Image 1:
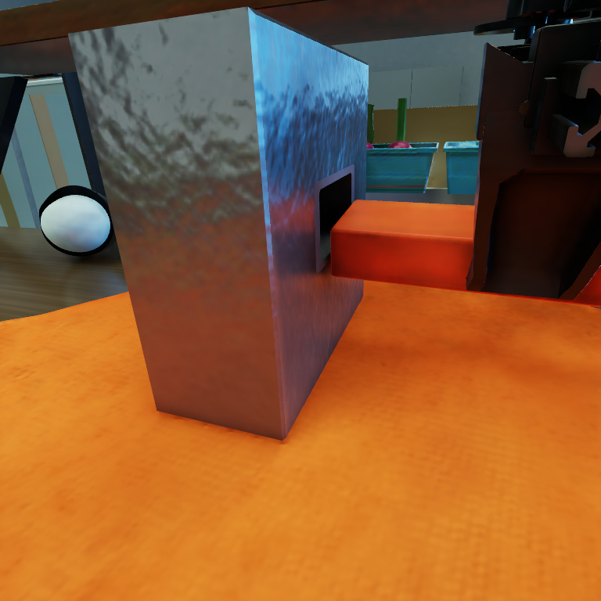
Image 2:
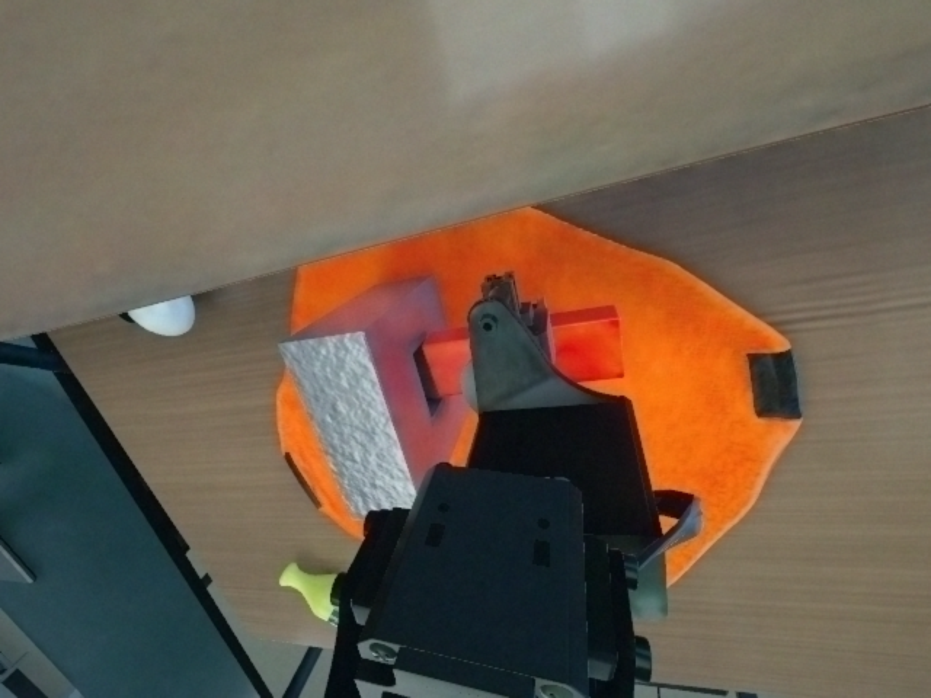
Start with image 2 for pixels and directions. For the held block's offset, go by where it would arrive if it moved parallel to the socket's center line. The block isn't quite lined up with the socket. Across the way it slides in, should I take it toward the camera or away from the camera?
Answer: toward

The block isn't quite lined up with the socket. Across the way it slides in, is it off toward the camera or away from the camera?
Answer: away

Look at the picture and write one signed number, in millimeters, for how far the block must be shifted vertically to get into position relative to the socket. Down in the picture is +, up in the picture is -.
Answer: +6.1 mm

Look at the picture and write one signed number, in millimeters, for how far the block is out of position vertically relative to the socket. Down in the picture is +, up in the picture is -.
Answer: -6.1 mm

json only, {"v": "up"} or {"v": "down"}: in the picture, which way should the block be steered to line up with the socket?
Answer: {"v": "down"}

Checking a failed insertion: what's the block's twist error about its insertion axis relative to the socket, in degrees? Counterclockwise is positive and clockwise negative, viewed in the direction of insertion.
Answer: 5°

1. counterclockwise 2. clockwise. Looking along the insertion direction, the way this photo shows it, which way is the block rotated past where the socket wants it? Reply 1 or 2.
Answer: 1
